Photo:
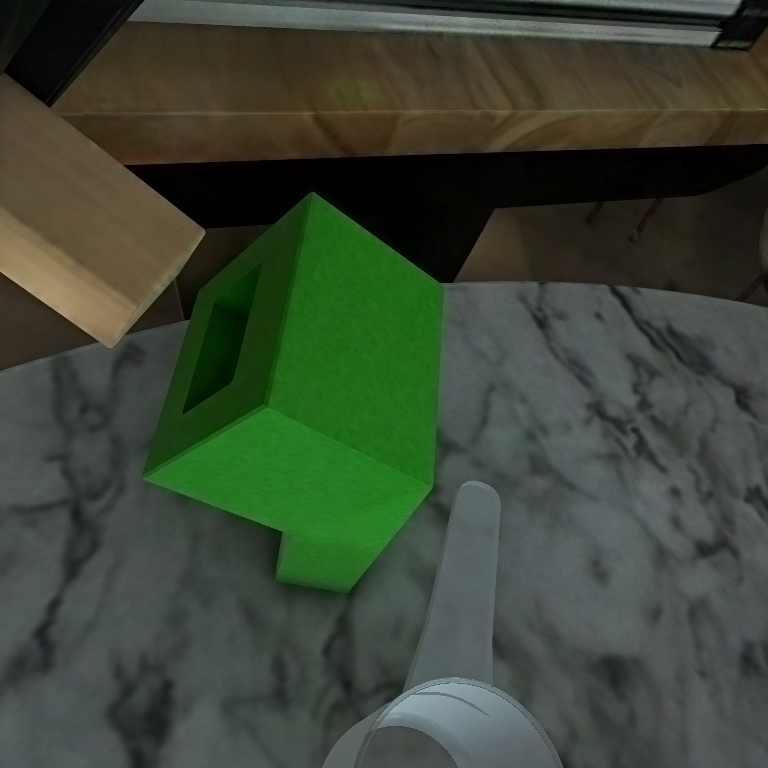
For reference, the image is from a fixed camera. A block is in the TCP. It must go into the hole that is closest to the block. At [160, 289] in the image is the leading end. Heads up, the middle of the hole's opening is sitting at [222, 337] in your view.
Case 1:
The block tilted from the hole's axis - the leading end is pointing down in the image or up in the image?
Down
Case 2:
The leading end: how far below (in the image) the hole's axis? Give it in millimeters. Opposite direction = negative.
-2.5
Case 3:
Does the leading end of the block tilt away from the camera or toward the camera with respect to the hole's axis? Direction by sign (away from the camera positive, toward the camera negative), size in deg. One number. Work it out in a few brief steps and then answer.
If it were straight, the block would be seen about 77° from end-on
It's seen about 94° from end-on
Its tail end leans 94 - 77 = 17° away from the camera, so its leading end points toward the camera
Answer: -17
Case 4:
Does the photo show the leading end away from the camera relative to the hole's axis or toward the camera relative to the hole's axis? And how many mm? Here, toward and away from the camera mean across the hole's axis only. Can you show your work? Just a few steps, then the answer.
Leading end at [160, 289], hole at [222, 337]
Gap along the axis ≈ 15.9 mm
Pushed straight in, it lands at [233, 328]
Its miss has a component of 5.3 px toward the camera
Scale that way ≈ 1.66 px/mm
Offset = 5.3 / 1.66 = 3.2 mm
Answer: Toward, 3.2 mm
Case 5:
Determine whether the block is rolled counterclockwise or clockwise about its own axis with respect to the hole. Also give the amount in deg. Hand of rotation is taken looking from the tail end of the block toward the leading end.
Counterclockwise, 1°
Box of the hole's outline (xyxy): [181, 260, 262, 415]
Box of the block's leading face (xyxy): [110, 230, 208, 351]
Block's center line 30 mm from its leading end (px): [14, 180]
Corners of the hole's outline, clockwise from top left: [214, 301], [262, 260], [232, 381], [181, 415]
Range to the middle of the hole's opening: 14.1 cm
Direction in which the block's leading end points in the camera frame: [0.76, 0.59, 0.25]
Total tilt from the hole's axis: 19°
